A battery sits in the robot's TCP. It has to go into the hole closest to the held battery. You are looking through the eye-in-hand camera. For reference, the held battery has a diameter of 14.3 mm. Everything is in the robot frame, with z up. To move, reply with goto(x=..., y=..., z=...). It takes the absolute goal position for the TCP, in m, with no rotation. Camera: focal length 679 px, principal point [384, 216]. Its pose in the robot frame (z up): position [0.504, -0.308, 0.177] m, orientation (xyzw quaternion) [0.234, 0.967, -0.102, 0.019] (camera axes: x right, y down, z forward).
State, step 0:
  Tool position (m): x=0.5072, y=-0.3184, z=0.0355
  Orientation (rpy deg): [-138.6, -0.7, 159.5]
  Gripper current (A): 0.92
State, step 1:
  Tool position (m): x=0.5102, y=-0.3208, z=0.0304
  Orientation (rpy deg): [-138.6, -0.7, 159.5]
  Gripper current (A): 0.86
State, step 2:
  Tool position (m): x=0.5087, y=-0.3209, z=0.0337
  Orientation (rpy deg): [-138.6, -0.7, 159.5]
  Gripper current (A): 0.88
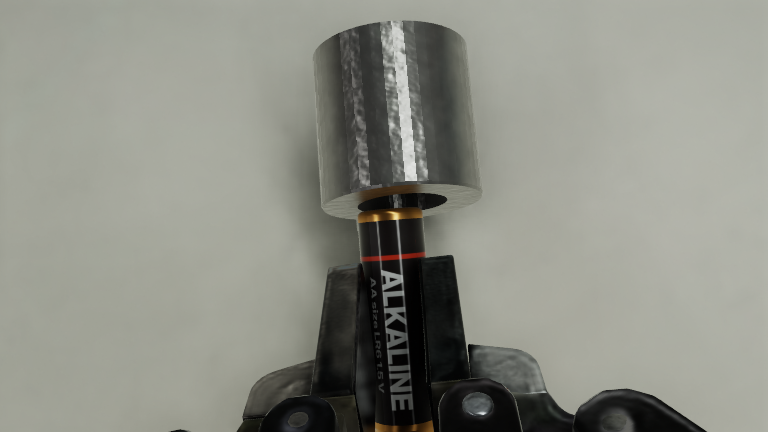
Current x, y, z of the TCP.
x=0.5087, y=-0.3209, z=0.0337
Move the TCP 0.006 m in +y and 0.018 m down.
goto(x=0.5087, y=-0.3149, z=0.0157)
